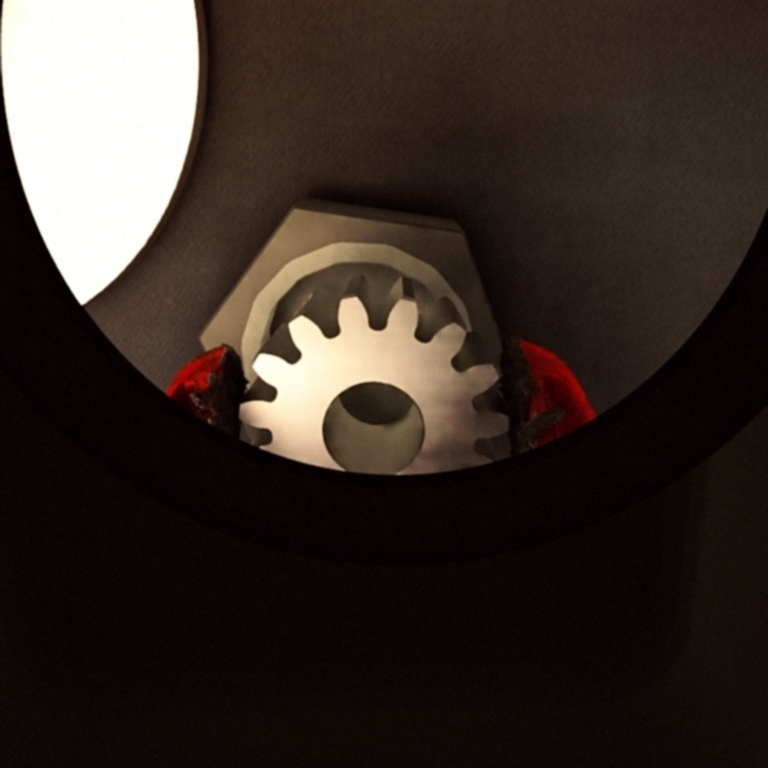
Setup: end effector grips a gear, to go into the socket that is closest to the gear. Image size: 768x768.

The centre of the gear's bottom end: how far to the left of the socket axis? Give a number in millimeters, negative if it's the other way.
-4

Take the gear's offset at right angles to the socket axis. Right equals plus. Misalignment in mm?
4 mm

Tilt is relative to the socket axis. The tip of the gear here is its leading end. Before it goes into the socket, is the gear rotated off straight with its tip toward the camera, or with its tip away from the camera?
It's rotated with its tip away from the camera.

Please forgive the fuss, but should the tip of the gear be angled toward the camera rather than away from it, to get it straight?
Yes

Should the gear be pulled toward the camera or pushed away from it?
pushed

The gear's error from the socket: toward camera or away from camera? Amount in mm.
Toward camera, 2 mm.

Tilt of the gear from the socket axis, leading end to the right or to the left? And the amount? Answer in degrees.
2 degrees right

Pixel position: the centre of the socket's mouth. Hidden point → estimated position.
[359, 359]

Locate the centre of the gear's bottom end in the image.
[377, 386]

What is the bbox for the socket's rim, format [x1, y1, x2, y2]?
[260, 262, 456, 450]

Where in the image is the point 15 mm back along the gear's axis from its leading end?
[375, 410]

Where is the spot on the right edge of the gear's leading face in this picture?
[489, 392]

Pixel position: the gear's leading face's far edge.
[372, 490]

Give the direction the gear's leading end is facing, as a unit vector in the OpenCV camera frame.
[0.01, -0.27, 0.96]

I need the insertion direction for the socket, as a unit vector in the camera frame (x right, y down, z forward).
[-0.01, -0.33, 0.94]

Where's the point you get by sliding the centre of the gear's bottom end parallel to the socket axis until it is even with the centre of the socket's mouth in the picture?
[377, 352]

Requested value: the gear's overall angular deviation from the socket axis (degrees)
4
